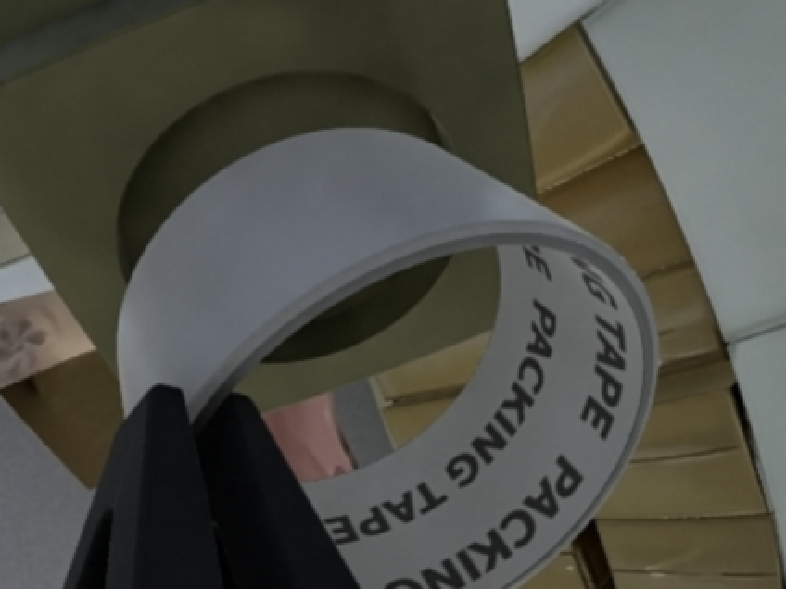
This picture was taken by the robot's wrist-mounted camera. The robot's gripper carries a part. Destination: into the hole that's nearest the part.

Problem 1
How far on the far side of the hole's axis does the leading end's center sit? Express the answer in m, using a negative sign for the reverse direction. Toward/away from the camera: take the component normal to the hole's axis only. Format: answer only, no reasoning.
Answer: -0.0006
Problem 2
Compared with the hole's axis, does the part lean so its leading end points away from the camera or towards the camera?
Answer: away
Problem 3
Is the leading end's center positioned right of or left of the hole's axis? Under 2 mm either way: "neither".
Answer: neither
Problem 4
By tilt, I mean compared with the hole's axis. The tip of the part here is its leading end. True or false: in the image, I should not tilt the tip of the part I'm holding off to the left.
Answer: True
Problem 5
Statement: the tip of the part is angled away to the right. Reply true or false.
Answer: false
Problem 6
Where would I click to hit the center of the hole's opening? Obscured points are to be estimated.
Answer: [297, 237]
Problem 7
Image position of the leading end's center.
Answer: [332, 334]
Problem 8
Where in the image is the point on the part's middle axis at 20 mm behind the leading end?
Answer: [370, 391]
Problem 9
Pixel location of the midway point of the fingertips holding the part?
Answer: [181, 411]
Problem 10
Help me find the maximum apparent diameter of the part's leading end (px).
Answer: 418
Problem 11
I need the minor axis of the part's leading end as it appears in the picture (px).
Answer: 338
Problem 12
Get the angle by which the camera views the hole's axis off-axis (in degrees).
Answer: 38
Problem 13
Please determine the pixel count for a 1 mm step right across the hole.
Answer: 4.3
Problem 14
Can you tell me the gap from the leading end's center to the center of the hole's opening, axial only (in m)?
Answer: 0.0336
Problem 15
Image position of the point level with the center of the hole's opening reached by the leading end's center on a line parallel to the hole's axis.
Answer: [299, 235]
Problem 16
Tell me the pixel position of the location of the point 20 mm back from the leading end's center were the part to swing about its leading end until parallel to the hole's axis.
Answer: [356, 412]
